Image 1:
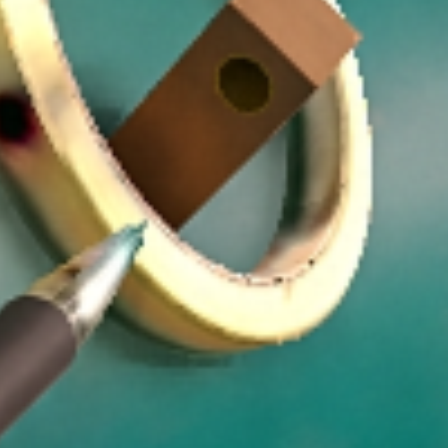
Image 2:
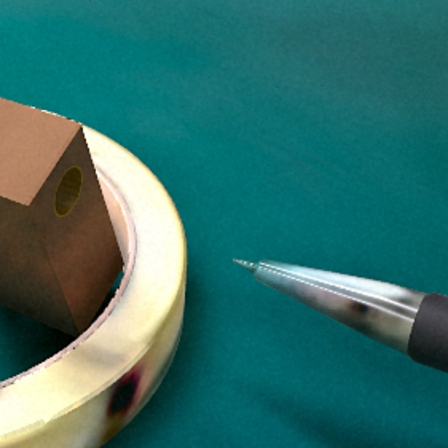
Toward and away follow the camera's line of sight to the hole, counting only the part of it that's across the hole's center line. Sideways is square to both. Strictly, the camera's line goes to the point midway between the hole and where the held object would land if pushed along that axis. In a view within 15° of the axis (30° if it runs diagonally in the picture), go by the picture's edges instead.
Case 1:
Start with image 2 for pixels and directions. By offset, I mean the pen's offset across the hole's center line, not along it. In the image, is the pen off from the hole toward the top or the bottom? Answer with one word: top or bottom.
bottom
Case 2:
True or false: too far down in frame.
True
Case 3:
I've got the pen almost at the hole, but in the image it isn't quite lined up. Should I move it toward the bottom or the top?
top
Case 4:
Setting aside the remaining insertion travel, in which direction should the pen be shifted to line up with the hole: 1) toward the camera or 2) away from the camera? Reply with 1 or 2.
1
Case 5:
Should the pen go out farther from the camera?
No
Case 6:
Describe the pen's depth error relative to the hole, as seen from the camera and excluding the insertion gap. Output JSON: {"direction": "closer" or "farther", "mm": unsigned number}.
{"direction": "farther", "mm": 9}
